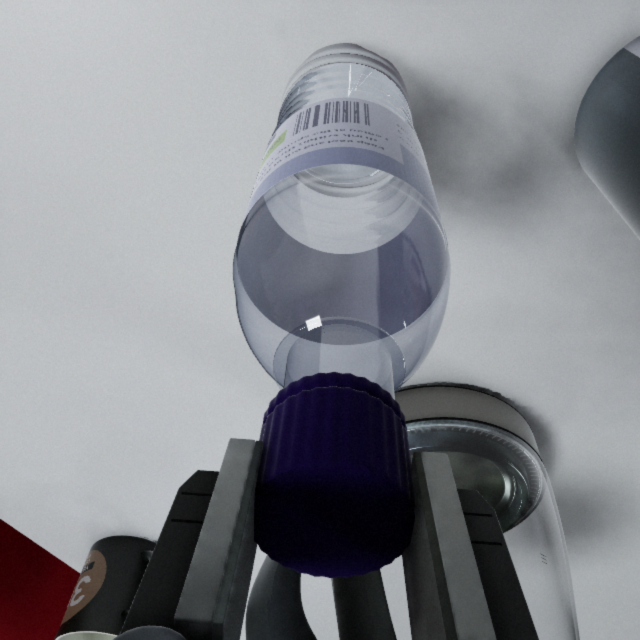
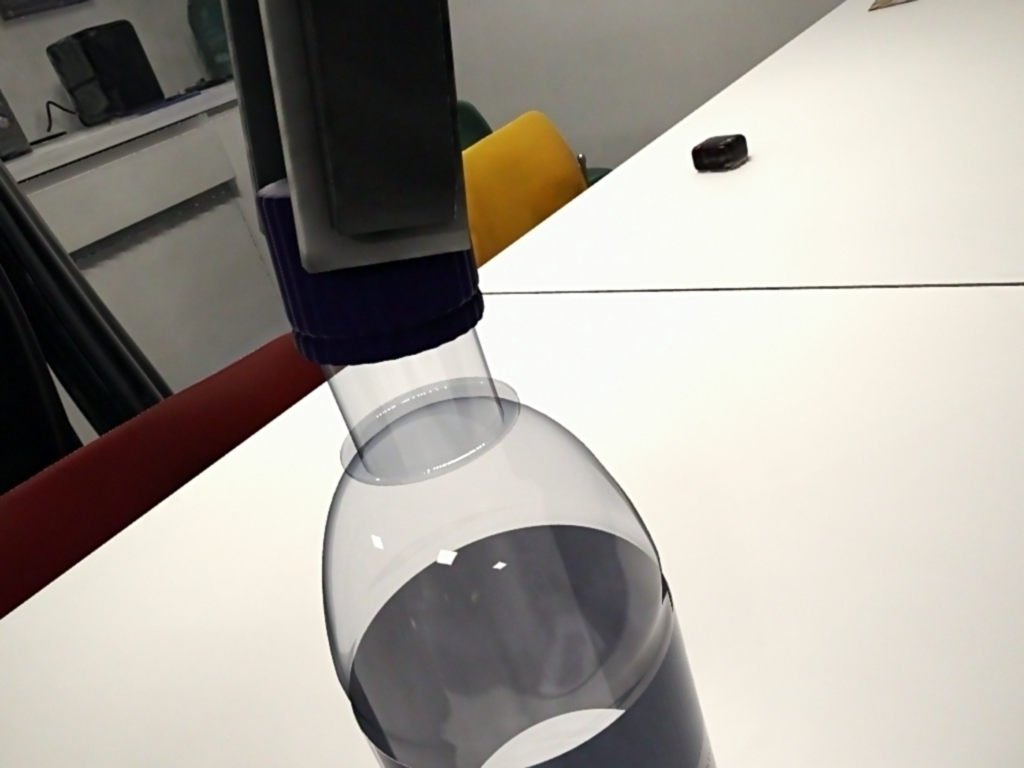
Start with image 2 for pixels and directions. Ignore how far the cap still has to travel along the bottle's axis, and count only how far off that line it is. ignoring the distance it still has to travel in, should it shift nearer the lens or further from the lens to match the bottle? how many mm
nearer the lens, 0.7 mm
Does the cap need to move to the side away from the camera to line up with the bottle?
No
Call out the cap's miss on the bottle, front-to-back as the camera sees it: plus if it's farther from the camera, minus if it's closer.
+0.7 mm
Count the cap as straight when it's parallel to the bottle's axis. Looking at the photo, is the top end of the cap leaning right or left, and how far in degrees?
Right, 7°
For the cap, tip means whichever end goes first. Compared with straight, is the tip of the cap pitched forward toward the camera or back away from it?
The tip is pitched forward toward the camera.
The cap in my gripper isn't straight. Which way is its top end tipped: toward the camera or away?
Away from the camera.
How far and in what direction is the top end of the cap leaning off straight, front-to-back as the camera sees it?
2° away from the camera
